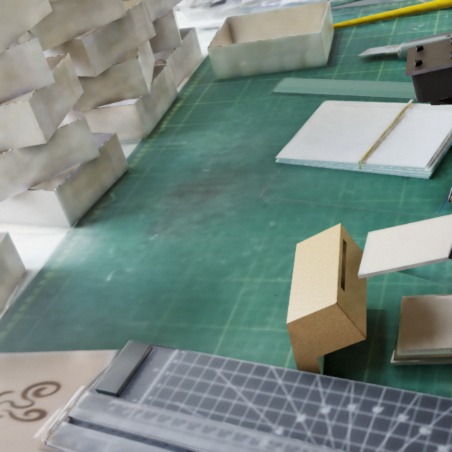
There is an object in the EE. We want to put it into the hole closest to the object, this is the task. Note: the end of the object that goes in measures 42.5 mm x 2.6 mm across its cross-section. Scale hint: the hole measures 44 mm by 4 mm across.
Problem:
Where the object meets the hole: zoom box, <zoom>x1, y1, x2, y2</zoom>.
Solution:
<zoom>292, 180, 452, 340</zoom>
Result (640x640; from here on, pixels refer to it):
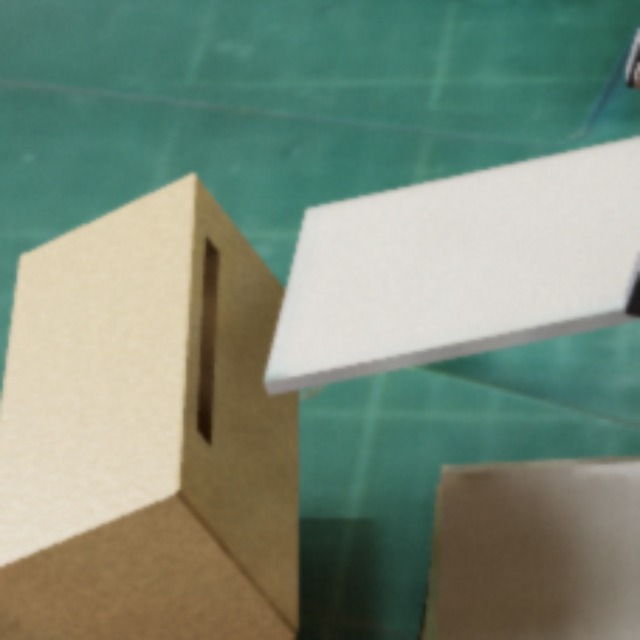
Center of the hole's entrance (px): [208, 336]
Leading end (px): [284, 299]
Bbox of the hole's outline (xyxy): [195, 234, 219, 447]
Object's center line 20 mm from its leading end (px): [417, 271]
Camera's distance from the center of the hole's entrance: 42.0 cm
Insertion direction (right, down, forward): [-0.78, 0.41, 0.47]
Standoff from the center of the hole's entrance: 11.2 mm
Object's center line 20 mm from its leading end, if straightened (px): [406, 244]
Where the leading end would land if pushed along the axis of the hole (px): [218, 328]
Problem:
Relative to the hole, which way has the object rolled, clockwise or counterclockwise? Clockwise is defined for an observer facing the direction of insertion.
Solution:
Clockwise
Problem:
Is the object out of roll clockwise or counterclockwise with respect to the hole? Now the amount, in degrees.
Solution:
6° clockwise
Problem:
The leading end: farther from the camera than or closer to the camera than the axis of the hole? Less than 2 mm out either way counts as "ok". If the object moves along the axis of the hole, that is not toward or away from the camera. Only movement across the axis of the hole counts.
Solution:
Farther
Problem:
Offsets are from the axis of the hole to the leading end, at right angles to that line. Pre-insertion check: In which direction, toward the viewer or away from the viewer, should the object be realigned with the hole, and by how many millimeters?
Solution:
Toward the viewer, 5.2 mm
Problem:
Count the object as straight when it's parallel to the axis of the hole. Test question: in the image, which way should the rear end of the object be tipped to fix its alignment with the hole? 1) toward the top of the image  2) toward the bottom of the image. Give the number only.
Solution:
1
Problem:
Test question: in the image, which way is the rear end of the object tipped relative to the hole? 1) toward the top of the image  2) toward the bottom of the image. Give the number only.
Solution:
2
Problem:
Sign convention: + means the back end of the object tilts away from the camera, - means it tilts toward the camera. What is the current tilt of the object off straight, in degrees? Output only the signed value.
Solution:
+2
